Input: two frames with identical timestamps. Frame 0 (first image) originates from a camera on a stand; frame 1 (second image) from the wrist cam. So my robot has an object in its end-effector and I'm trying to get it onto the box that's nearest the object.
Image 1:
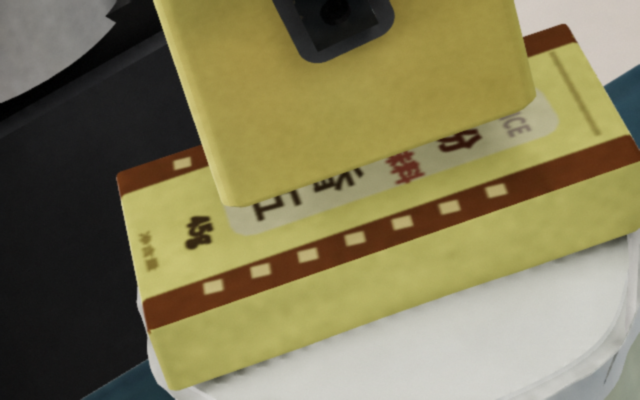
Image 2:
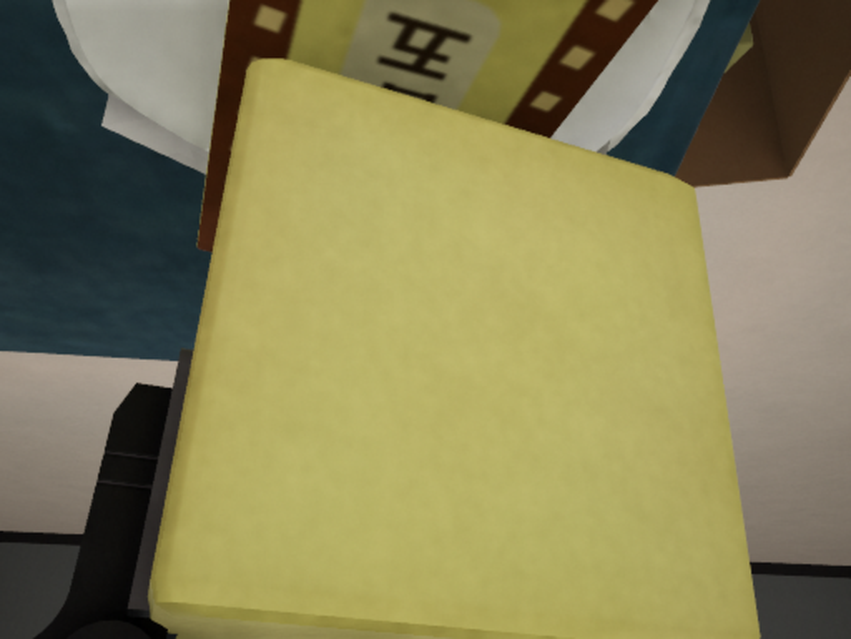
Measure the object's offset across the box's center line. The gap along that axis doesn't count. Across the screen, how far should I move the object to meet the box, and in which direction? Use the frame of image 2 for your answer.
9 mm to the left

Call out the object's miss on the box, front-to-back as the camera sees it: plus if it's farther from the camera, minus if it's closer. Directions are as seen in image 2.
+5 mm

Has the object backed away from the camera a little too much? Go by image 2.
Yes

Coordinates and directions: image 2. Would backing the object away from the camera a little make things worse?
Yes
